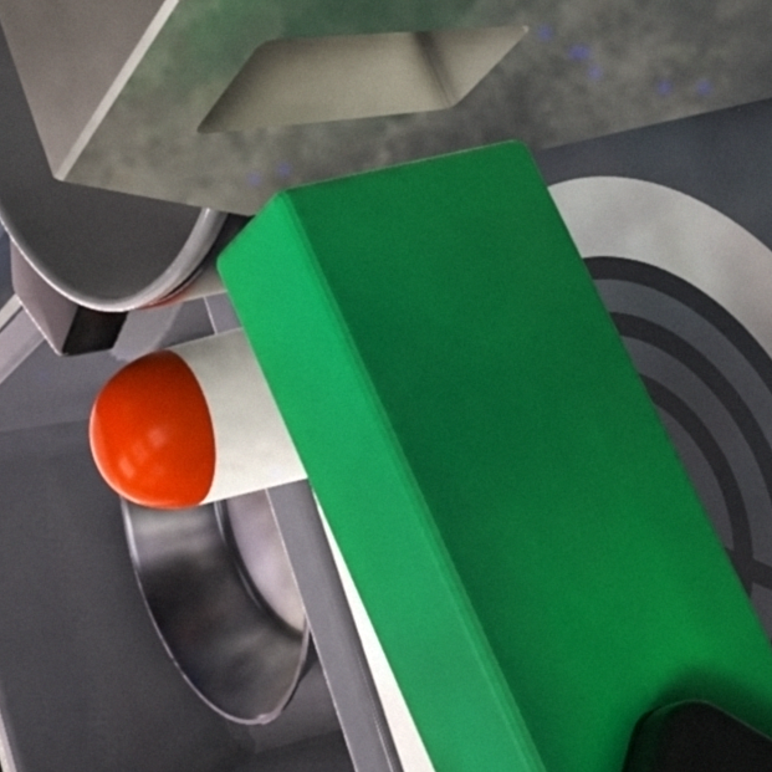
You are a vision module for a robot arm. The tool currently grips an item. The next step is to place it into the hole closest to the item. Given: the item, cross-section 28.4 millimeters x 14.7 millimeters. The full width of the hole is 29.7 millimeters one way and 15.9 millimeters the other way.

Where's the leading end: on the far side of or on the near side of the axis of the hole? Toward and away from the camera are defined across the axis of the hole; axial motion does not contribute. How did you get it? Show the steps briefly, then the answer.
Leading end at (373, 193), hole at (369, 78)
Gap along the axis ≈ 9.7 mm
Pushed straight in, it lands at (336, 103)
Its miss has a component of 11.4 px to the far side
Scale that way ≈ 4.21 px/mm
Offset = 11.4 / 4.21 = 2.7 mm
Final answer: far side
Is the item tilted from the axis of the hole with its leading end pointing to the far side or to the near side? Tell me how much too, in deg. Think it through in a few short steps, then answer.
Leading end at (373, 193)
50 mm back along its center line: (608, 703)
If it were straight, that would be at (588, 716)
The difference has a component of 2.3 px to the far side
At about 0.78 px/mm, that's 2.3 / 0.78 = 2.9 mm
Its tail end leans asin(2.9 / 50) = 3° that way, so its leading end points to the near side
Final answer: 3° to the near side
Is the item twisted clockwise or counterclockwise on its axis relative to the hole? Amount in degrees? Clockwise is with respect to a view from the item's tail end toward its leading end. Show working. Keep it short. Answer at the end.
Across its leading end, its midline runs from (239, 223) to (487, 167)
Matched to the hole, that would run from (239, 223) to (487, 167)
So it's rolled about 0°
Final answer: 0°
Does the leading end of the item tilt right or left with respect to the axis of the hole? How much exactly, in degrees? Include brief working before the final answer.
Leading end at (373, 193)
50 mm back along its center line: (608, 703)
If it were straight, that would be at (588, 716)
The difference has a component of 23.8 px right
At about 11.92 px/mm, that's 23.8 / 11.92 = 2.0 mm
Its tail end leans asin(2.0 / 50) = 2° that way, so its leading end points left
Final answer: 2° left
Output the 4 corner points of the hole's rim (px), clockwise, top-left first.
(262, 39), (534, 24), (453, 108), (191, 135)
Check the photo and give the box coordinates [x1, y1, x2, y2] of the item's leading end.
[206, 132, 527, 259]
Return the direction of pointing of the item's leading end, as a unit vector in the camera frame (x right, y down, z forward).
[-0.44, -0.88, 0.19]
